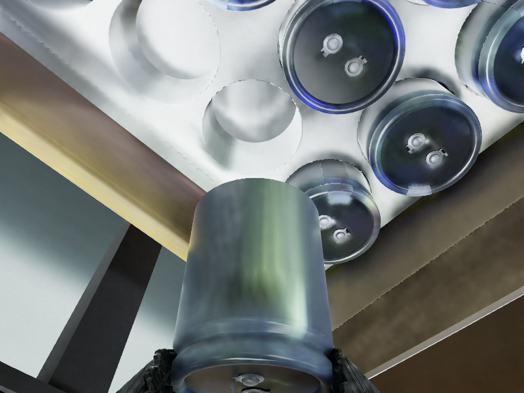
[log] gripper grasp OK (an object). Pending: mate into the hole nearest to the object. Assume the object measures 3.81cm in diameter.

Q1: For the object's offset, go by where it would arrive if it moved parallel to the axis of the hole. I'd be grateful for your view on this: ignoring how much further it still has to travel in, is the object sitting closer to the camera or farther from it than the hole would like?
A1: farther
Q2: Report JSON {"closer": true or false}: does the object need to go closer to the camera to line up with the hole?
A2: {"closer": true}
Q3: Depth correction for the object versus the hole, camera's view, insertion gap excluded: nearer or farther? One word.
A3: nearer
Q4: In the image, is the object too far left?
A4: No
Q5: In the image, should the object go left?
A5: Yes
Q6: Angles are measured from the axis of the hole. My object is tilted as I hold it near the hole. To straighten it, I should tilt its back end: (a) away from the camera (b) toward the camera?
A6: b
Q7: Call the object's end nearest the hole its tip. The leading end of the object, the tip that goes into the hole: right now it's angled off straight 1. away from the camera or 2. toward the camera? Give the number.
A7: 2
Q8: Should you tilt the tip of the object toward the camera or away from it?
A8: away
